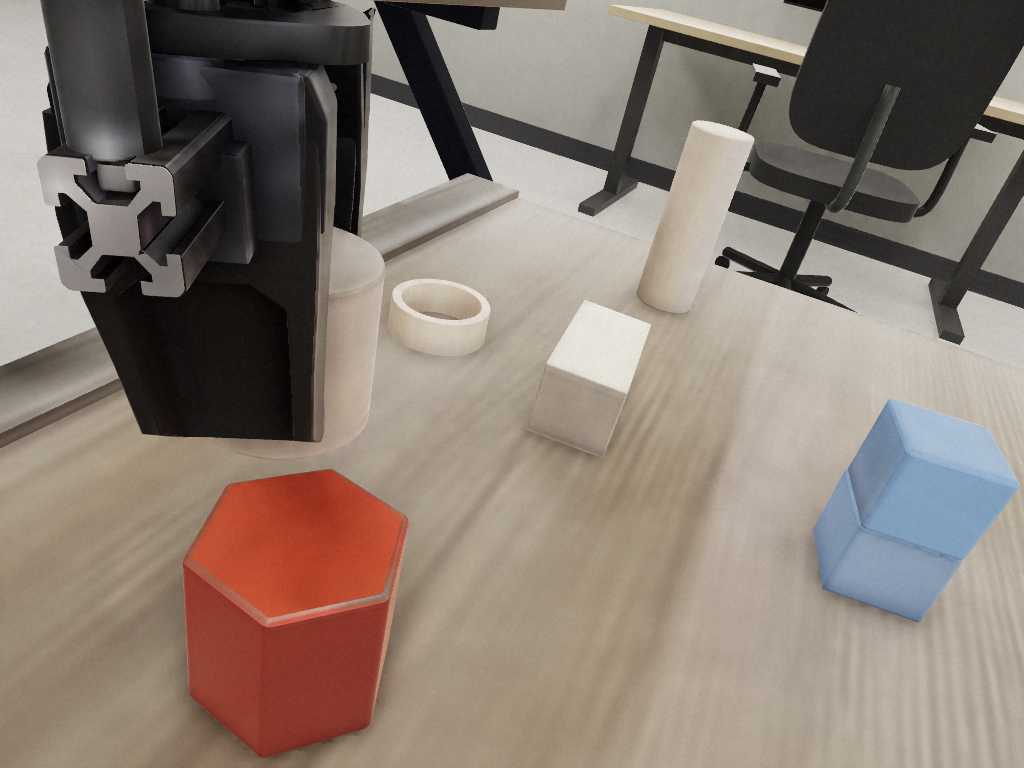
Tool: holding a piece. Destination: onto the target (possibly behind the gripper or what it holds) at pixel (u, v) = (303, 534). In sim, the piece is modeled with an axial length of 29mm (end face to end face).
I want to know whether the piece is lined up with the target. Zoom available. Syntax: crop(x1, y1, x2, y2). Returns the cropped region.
crop(60, 180, 530, 650)
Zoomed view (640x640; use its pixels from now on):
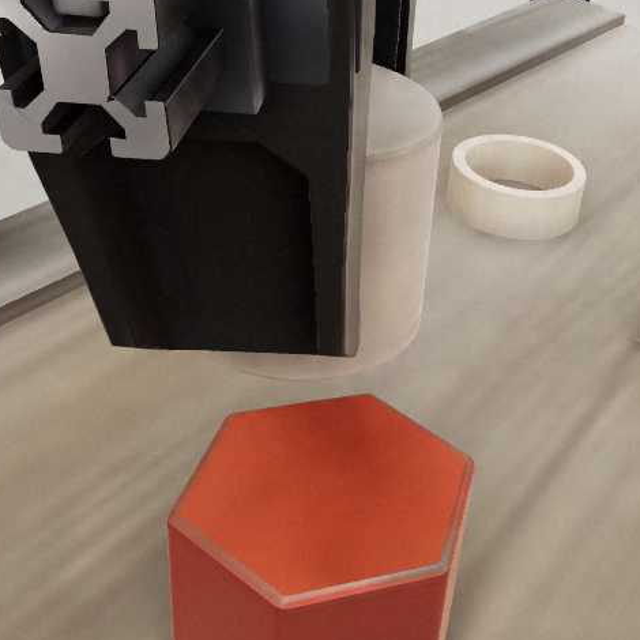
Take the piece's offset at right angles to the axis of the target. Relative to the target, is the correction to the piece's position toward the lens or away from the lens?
Toward the lens
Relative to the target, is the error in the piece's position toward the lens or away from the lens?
Away from the lens
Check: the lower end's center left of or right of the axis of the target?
Left
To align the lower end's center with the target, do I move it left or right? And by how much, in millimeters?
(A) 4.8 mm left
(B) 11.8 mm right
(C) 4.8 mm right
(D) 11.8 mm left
C
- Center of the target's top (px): x=331, y=483
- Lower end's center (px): x=305, y=313
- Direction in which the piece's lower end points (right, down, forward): [-0.19, 0.84, 0.51]
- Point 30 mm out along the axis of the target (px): x=345, y=308
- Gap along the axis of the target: 26.8 mm
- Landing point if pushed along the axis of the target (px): x=296, y=468
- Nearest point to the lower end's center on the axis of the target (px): x=343, y=328
